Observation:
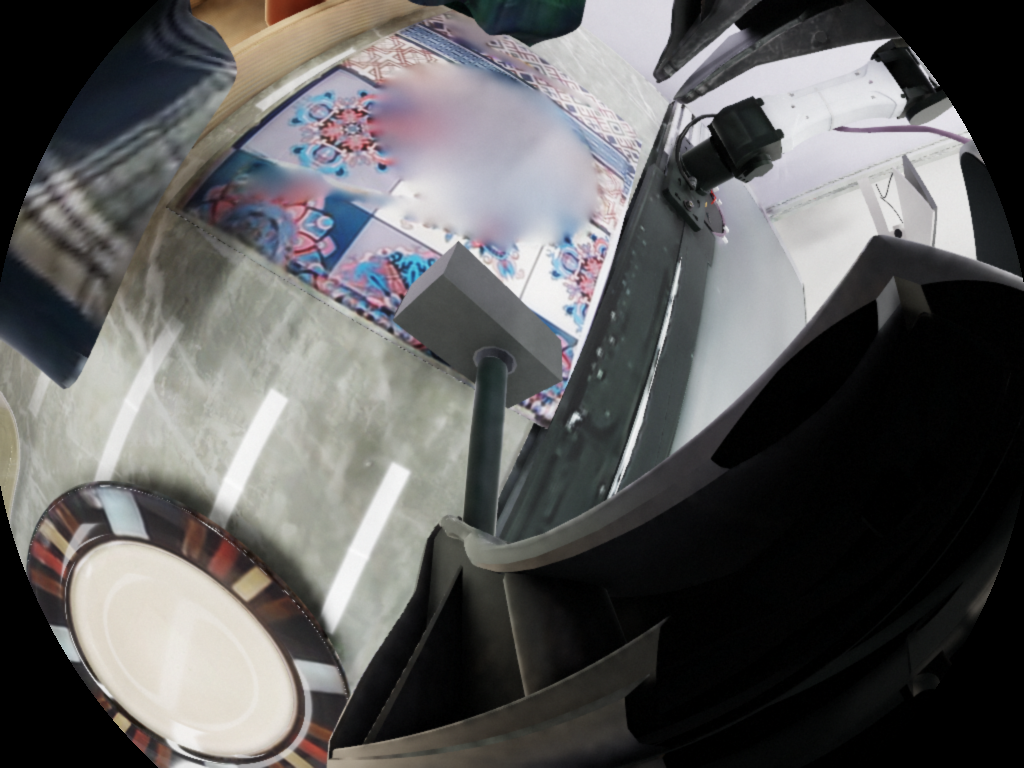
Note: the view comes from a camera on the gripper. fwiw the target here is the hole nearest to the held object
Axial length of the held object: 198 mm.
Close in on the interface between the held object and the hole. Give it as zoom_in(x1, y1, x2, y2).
zoom_in(440, 320, 560, 440)
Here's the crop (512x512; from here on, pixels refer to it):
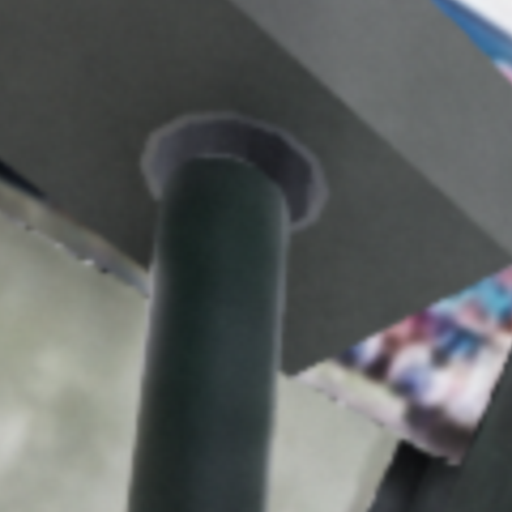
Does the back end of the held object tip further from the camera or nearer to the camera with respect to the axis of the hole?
Nearer
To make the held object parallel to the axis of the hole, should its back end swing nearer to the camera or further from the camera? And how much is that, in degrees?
Further, 8°
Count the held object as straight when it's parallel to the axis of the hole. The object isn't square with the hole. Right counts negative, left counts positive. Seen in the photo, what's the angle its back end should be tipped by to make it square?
2°
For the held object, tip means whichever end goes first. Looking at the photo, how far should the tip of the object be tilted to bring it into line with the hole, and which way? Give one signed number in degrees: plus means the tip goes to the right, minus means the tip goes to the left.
2°
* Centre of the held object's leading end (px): (227, 184)
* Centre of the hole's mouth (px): (234, 178)
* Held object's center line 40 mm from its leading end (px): (200, 476)
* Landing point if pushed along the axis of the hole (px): (229, 174)
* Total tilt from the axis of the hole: 8°
